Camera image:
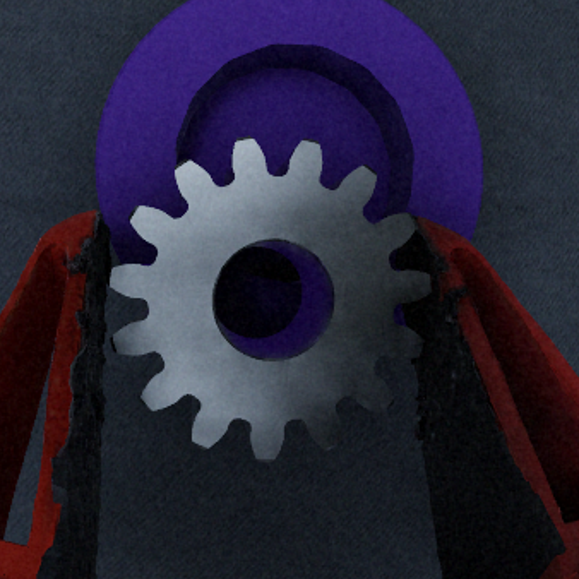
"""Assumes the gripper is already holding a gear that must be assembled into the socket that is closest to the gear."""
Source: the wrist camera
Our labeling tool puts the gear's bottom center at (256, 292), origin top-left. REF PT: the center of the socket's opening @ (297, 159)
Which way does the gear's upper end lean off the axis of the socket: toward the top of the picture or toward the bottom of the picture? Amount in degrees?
Down, 1 degree
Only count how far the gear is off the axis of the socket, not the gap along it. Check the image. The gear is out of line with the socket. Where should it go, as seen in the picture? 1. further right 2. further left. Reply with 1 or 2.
1
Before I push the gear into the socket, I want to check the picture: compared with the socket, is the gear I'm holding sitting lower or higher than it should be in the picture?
lower
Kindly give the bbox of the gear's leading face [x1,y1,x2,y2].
[125, 164, 381, 419]
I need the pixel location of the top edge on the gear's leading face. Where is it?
(254, 162)
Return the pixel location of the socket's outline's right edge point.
(414, 157)
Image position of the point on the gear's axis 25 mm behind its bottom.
(273, 300)
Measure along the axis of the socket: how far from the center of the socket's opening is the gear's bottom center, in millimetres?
Hard to tell when looking along the axis: probably 3 to 16 mm. A look from the side would help.
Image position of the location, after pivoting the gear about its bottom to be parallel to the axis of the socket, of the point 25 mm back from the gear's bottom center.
(275, 297)
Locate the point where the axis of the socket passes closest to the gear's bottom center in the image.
(303, 153)
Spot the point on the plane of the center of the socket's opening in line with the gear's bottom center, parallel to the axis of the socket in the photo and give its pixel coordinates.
(252, 291)
